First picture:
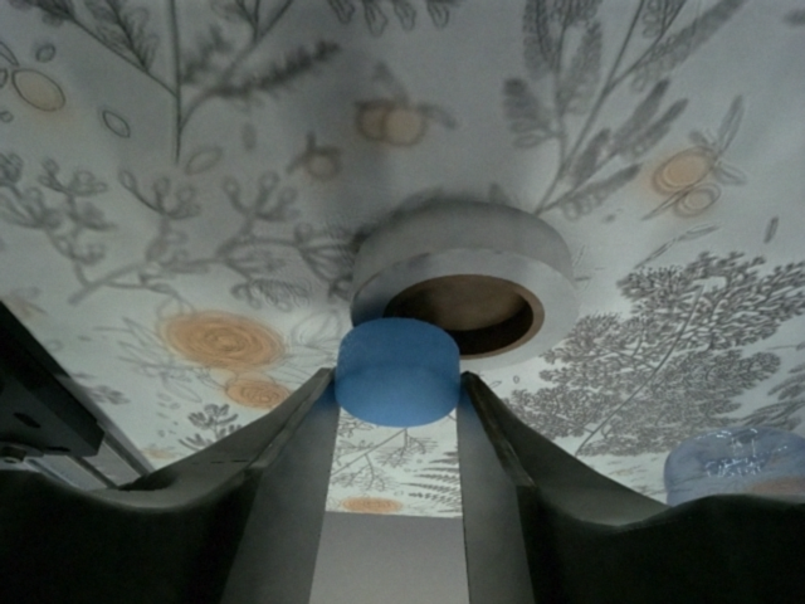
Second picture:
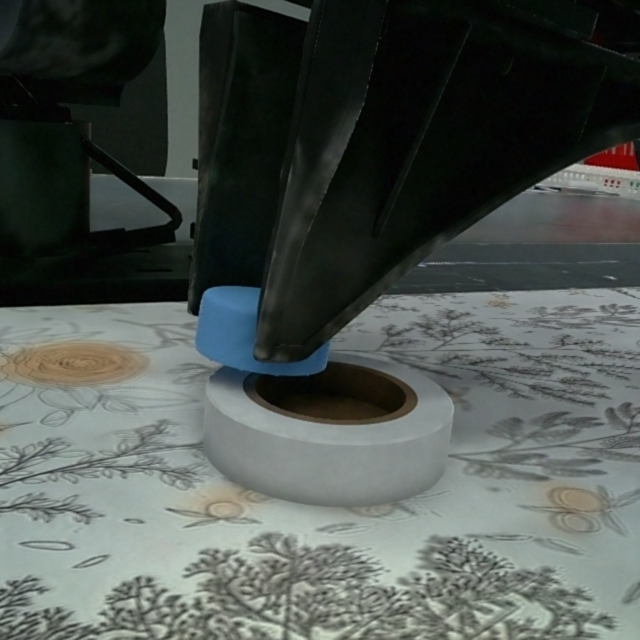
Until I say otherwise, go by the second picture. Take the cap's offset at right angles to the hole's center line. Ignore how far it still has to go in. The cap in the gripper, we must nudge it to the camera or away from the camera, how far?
To the camera, 8.8 mm.
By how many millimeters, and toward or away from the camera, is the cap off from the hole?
8.8 mm away from the camera.
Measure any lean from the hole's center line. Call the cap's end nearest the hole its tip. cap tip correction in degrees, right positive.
5
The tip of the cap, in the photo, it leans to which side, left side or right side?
left
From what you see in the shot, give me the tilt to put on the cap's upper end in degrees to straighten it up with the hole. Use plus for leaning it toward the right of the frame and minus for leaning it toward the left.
-5°
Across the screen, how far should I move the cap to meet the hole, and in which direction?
17.3 mm to the right
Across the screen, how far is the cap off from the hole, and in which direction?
17.3 mm to the left
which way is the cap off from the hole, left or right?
left
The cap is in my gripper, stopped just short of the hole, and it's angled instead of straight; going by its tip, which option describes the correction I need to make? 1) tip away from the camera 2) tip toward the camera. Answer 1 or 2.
1
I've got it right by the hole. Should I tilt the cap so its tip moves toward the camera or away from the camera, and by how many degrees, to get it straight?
Tip away from the camera, 4°
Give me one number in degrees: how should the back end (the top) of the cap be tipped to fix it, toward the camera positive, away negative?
+4°
